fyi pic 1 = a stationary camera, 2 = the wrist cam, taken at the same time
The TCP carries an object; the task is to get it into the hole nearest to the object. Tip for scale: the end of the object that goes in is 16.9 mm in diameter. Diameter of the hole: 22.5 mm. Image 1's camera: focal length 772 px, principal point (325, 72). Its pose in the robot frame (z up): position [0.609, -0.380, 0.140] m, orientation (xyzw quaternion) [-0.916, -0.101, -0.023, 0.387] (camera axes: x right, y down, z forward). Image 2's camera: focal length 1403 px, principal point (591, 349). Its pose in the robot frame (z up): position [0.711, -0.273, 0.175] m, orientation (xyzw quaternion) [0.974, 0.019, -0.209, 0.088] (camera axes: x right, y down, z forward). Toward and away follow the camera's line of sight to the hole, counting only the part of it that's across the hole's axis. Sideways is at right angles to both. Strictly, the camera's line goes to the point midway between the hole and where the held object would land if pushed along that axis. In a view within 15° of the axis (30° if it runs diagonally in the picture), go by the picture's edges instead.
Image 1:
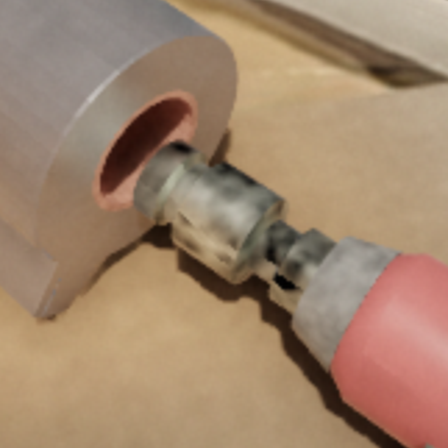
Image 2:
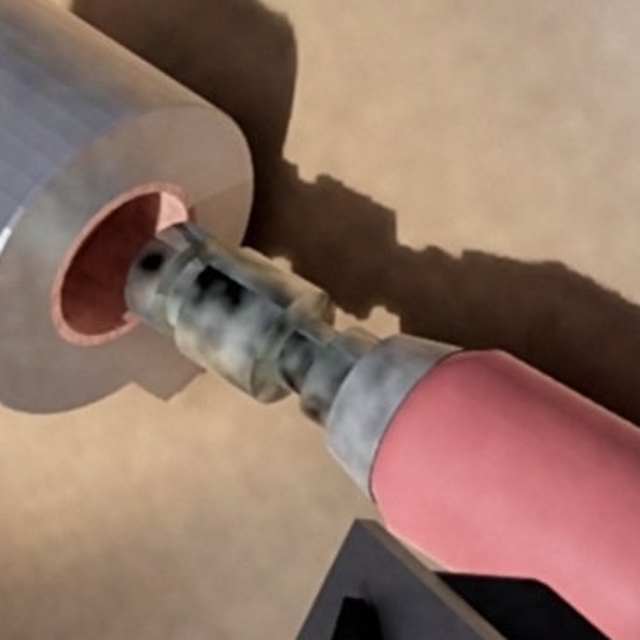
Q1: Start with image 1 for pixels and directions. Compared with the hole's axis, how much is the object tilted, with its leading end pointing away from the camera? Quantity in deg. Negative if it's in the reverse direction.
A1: -2

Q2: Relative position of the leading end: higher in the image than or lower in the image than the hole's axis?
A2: Lower

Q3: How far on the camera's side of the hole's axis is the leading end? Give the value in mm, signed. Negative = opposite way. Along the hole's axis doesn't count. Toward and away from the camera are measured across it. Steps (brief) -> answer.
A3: Image 1: leading end at (157, 172), hole at (148, 151)
Image 2: leading end at (160, 266), hole at (126, 264)
Let g be the gap along the axis, d the offset away from image 1's camera, and s the offset downward in image 1
s ≈ 2.1 mm
In image 1 it looks 3.6 mm out along the axis: 0.88 g + 0.48 d = 3.6
In image 2 it looks -2.4 mm across the axis (down is positive): -0.84 d + 0.54 s = -2.4
Solving: g = 1.8 mm, d = 4.2 mm
Final answer: -4.2
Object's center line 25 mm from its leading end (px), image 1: (265, 244)
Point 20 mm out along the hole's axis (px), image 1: (230, 213)
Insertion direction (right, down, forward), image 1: [-0.79, -0.50, 0.36]
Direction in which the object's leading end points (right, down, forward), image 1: [-0.83, -0.46, 0.32]
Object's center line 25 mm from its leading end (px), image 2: (299, 351)
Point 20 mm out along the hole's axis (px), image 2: (235, 342)
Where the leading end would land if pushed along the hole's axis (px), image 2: (151, 260)
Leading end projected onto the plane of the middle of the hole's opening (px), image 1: (150, 167)

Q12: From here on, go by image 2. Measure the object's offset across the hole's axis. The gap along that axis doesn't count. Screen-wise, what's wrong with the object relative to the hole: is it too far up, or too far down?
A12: It's too far up on the screen.

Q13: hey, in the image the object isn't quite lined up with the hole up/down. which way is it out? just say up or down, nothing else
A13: up
